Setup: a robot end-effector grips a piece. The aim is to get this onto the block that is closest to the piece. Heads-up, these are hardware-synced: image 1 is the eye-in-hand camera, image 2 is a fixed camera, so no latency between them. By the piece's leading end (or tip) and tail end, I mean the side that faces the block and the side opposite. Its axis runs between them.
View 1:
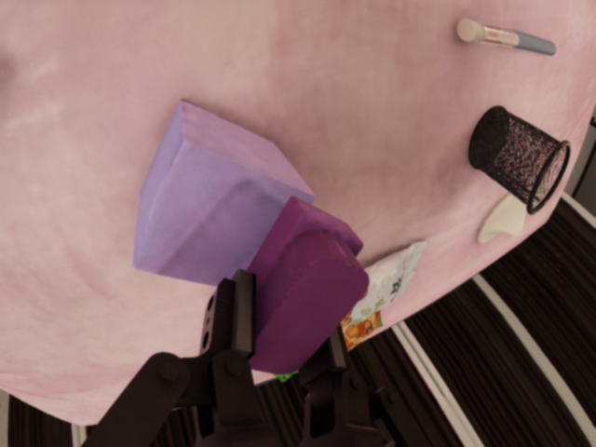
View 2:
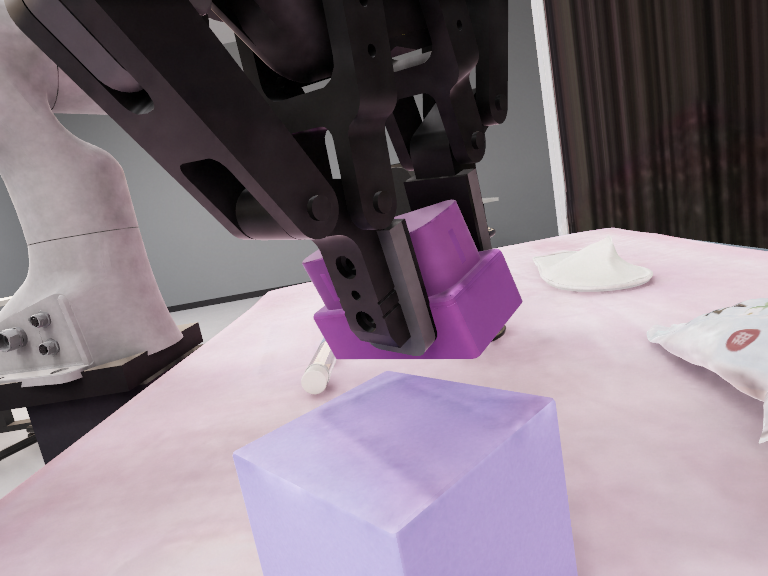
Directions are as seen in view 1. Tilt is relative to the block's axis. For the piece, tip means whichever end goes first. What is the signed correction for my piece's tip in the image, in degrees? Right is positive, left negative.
-7°
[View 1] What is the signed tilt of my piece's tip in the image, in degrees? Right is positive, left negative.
7°
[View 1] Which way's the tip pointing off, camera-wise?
Away from the camera.
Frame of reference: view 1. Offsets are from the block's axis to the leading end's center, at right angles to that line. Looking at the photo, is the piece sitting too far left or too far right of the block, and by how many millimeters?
Too far right, 21.1 mm
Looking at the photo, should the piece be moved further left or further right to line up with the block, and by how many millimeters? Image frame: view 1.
Further left, 21.1 mm
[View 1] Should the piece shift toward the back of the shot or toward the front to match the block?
Toward the front
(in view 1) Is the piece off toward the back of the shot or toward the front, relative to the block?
Toward the back
